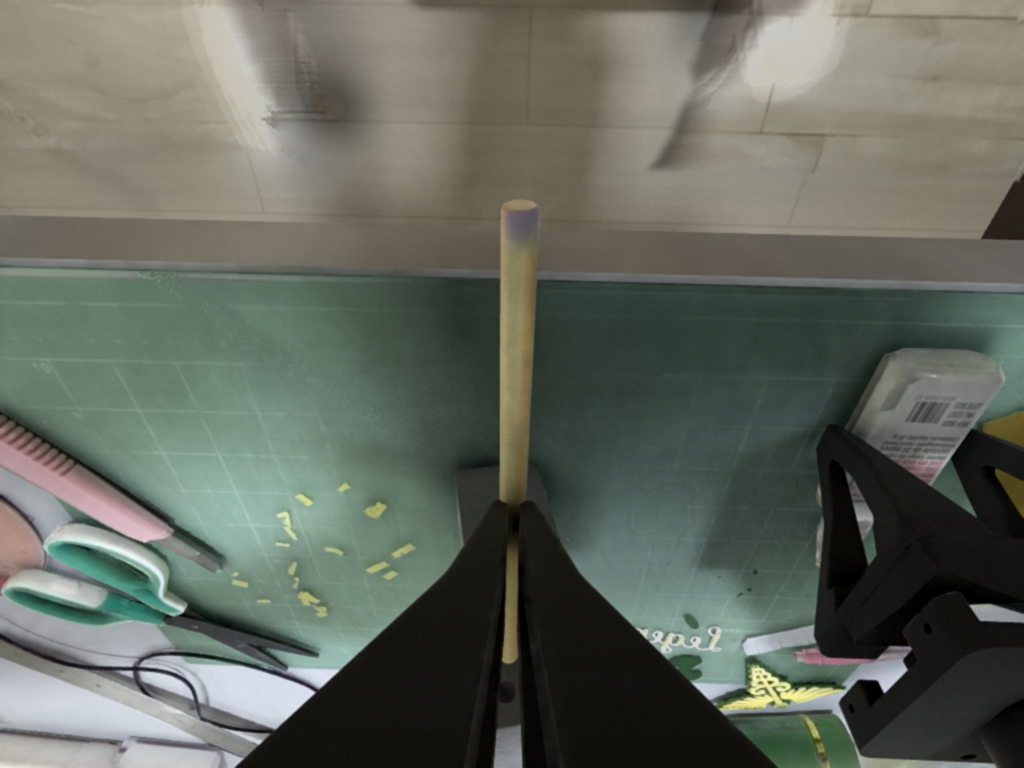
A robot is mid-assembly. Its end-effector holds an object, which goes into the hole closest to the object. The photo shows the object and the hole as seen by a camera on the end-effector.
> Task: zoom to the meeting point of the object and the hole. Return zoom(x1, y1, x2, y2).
zoom(420, 570, 580, 730)
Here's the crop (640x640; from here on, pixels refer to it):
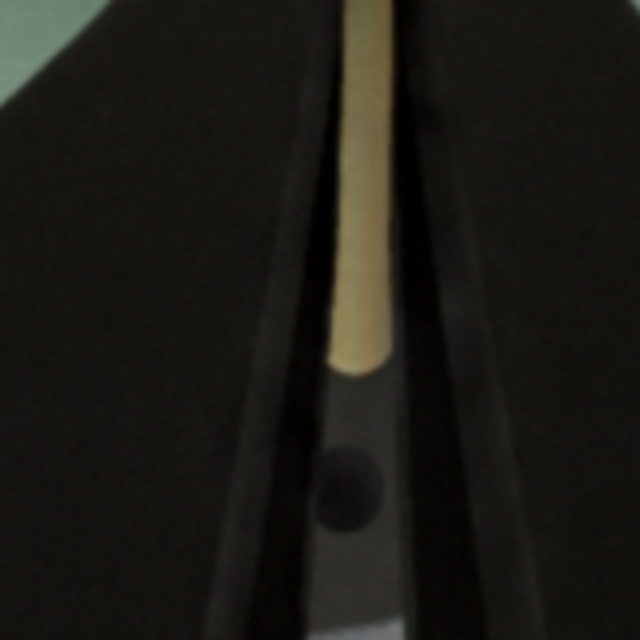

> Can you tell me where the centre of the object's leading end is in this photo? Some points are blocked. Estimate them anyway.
(354, 338)

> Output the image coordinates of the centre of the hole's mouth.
(344, 488)

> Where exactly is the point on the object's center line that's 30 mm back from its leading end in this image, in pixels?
(361, 103)

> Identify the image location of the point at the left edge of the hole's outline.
(302, 488)

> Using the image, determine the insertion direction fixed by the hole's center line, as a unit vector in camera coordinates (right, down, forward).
[-0.01, 0.79, 0.61]

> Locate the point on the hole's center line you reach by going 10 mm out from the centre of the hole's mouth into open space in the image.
(345, 428)

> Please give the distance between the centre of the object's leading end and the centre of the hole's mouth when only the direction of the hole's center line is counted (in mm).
19.7 mm

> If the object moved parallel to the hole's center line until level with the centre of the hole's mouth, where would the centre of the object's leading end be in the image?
(352, 461)

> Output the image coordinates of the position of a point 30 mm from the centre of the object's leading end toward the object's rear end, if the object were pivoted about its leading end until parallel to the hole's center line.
(358, 106)

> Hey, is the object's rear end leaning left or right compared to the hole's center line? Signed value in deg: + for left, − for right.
0

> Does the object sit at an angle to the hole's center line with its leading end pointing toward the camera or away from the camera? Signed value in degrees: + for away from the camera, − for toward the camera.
0

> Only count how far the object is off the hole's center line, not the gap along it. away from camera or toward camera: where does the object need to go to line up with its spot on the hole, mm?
toward camera, 1.9 mm

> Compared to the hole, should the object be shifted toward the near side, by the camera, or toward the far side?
Toward the near side, 1.9 mm.
